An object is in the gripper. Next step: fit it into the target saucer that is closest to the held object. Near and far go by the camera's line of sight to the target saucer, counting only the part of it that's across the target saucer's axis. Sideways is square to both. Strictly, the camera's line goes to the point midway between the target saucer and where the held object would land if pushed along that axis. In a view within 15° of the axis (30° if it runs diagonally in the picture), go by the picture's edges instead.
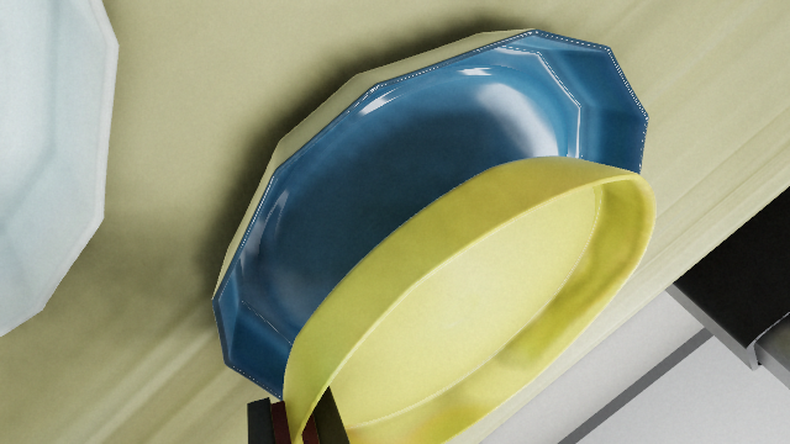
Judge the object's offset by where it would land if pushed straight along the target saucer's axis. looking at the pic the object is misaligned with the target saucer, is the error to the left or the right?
to the left
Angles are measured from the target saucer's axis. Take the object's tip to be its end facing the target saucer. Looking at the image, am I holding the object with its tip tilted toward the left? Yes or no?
Yes
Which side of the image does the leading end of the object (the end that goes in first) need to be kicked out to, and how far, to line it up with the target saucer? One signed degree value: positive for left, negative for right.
-4°
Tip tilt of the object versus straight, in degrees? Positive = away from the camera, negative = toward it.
-5°
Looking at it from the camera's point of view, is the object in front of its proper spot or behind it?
front
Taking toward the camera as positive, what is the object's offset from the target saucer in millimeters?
5.8 mm
